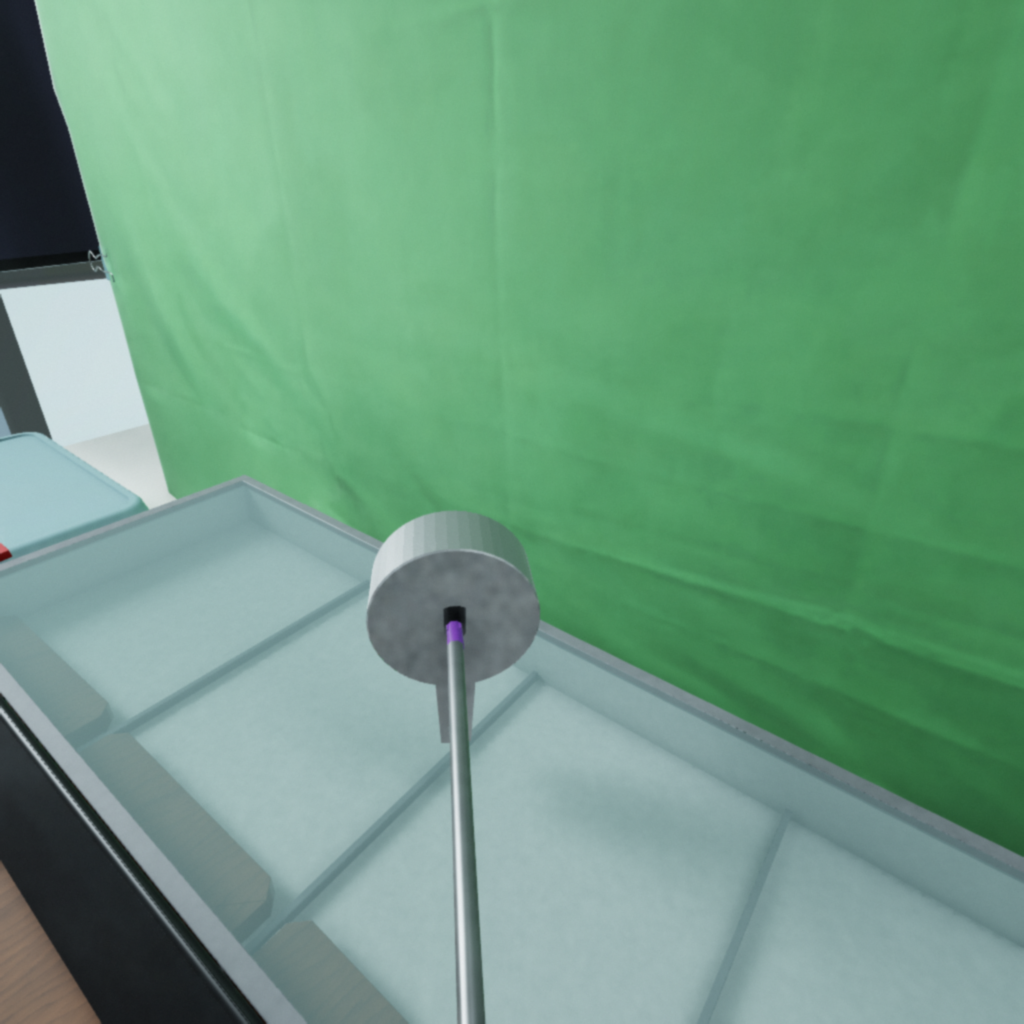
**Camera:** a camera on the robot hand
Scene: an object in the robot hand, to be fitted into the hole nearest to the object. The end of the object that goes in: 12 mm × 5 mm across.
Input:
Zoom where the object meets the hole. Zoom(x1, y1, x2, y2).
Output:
zoom(350, 530, 550, 730)
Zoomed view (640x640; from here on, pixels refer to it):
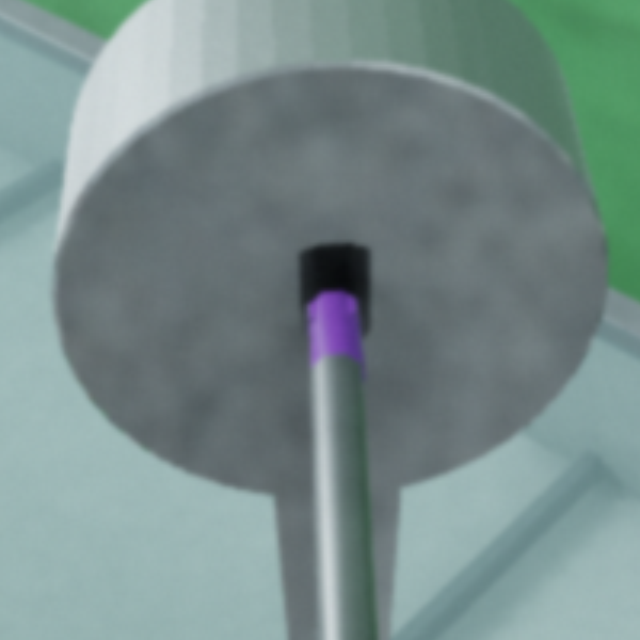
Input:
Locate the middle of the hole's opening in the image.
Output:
(335, 297)
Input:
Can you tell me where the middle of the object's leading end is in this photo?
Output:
(337, 330)
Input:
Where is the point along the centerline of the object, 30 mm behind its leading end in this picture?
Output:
(346, 545)
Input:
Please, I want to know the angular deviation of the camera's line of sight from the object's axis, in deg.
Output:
40.7°
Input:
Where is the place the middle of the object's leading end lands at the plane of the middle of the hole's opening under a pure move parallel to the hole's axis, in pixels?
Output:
(332, 258)
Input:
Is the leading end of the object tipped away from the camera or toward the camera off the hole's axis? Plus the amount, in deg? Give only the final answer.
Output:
toward, 0.4°
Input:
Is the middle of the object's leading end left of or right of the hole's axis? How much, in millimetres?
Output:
0.0 mm
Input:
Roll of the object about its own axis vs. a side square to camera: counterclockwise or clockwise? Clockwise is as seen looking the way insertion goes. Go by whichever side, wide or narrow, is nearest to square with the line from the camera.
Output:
counterclockwise
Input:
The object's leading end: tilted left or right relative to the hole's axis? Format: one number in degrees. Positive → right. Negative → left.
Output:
+0.6
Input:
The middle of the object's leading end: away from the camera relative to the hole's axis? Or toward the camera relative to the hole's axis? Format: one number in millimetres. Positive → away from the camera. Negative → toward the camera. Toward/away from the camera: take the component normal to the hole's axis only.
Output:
-5.4
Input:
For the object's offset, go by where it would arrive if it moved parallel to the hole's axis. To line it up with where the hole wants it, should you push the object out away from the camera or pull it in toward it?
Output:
Push out
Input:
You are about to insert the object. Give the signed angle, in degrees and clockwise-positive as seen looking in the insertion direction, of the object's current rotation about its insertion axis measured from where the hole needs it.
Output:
-5.3°
